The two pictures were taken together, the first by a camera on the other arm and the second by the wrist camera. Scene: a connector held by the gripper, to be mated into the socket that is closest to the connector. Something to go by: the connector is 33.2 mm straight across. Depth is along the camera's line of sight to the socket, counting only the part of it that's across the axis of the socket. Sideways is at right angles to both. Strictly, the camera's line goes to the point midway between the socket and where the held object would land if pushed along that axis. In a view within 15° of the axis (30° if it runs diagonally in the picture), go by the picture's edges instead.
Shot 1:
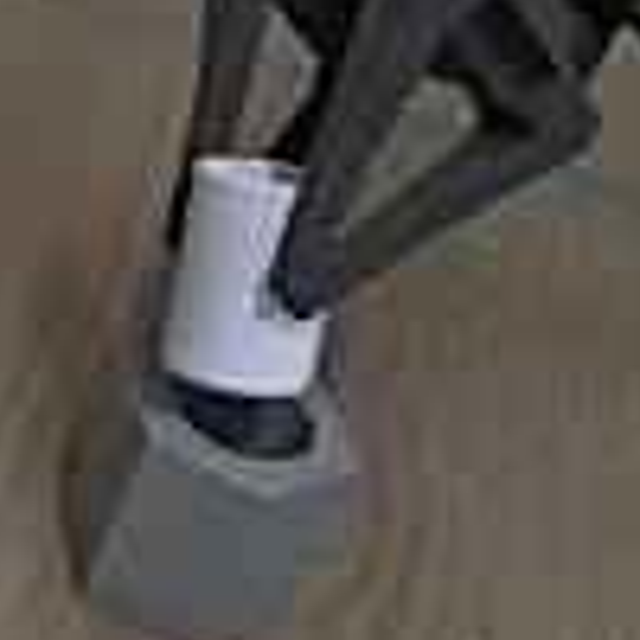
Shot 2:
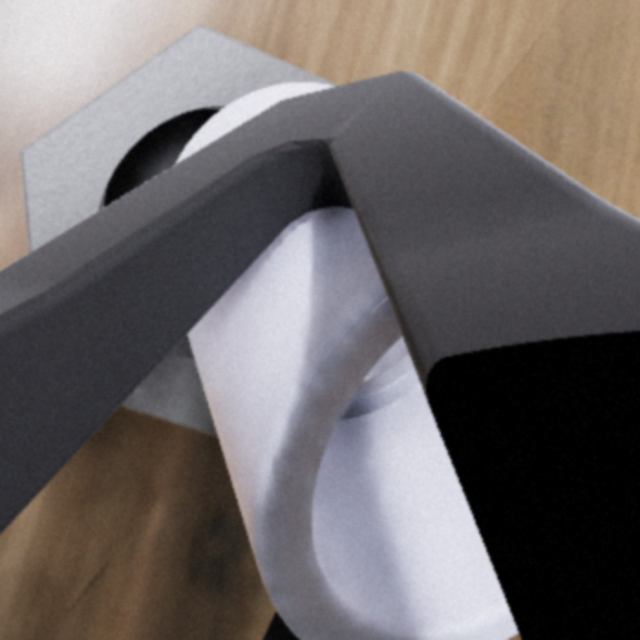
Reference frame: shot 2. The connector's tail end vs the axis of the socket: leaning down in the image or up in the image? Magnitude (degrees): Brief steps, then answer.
Leading end at (288, 204)
20 mm back along its center line: (354, 286)
If it were straight, that would be at (336, 230)
The difference has a component of 58.9 px down in the image
At about 10.43 px/mm, that's 58.9 / 10.43 = 5.6 mm
Its tail end leans asin(5.6 / 20) = 16° that way, so its leading end points up in the image
Final answer: 16 degrees down
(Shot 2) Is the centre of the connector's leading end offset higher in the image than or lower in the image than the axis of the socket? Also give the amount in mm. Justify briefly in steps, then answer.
Leading end at (288, 204), socket at (224, 229)
Gap along the axis ≈ 10.9 mm
Pushed straight in, it lands at (271, 195)
Its miss has a component of 32.8 px up in the image
Scale that way ≈ 7.13 px/mm
Offset = 32.8 / 7.13 = 4.6 mm
Final answer: 4.6 mm higher
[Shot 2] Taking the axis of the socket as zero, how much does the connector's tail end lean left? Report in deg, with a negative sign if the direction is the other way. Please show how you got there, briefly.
Leading end at (288, 204)
20 mm back along its center line: (354, 286)
If it were straight, that would be at (336, 230)
The difference has a component of 20.8 px right
At about 9.58 px/mm, that's 20.8 / 9.58 = 2.2 mm
Its tail end leans asin(2.2 / 20) = 6° that way, so its leading end points left
Final answer: -6
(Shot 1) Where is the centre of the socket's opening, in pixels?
(243, 411)
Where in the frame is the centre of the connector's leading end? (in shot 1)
(234, 374)
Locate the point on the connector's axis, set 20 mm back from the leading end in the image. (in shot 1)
(253, 280)
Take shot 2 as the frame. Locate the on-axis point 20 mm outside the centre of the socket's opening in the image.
(248, 259)
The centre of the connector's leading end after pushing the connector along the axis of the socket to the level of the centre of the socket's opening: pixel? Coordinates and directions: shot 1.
(217, 416)
